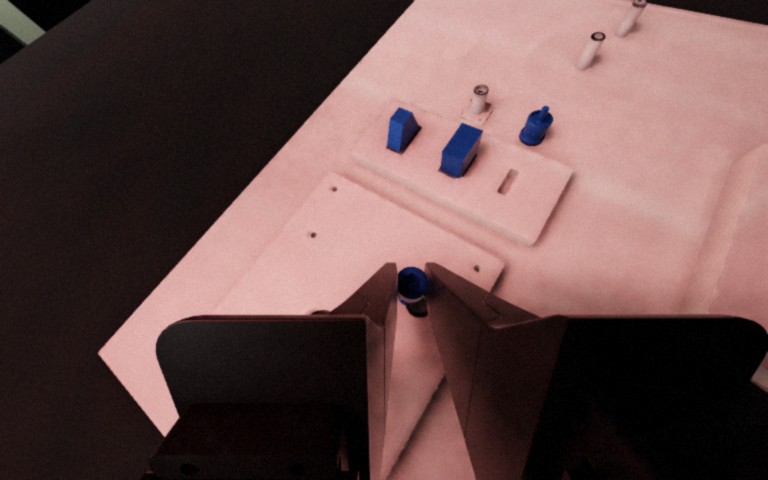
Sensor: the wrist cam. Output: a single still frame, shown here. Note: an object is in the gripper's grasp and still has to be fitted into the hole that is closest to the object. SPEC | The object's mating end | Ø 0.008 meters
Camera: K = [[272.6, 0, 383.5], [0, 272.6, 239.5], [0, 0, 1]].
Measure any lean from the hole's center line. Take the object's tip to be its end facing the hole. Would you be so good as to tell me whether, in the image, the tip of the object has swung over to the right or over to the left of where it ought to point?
It has swung 8° over to the left.
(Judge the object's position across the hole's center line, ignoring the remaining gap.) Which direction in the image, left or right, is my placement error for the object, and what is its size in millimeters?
Left, 5.8 mm
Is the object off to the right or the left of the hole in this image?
The left
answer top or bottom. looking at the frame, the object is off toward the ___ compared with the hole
top
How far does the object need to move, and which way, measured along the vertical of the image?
3.0 mm toward the bottom
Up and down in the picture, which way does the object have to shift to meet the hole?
Down
